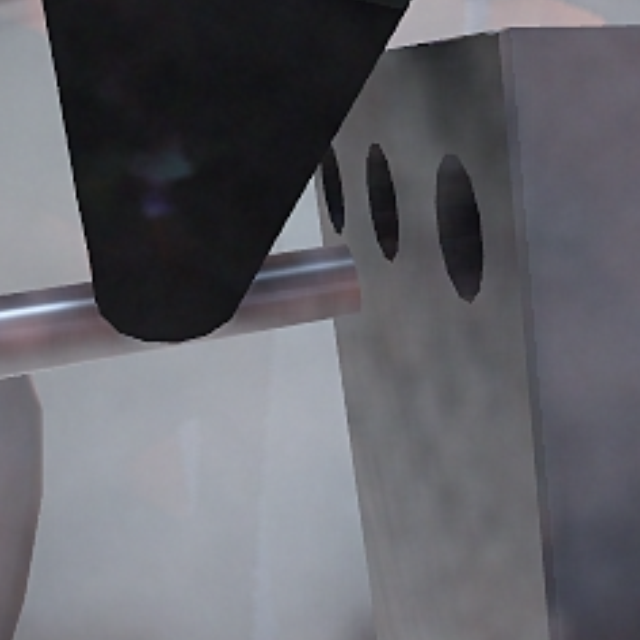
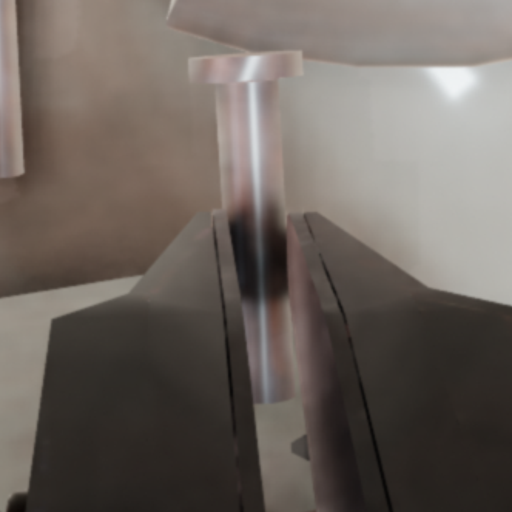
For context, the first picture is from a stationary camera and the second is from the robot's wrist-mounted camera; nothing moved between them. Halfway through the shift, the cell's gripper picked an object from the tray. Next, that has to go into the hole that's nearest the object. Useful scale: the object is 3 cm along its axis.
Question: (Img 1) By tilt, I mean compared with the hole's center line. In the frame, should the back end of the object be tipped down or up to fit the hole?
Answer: up
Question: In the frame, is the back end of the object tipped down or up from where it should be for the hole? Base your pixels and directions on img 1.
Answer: down
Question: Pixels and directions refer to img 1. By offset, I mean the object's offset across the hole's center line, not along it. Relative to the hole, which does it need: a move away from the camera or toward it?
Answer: away
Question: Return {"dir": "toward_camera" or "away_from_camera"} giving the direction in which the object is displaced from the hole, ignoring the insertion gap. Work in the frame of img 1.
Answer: {"dir": "toward_camera"}
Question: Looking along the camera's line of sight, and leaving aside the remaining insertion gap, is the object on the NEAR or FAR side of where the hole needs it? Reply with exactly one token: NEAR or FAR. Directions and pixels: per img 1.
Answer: NEAR
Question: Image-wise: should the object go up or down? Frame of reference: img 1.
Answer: Up
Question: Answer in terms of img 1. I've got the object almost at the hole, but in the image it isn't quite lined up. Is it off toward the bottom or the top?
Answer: bottom
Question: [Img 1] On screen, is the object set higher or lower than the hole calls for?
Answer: lower
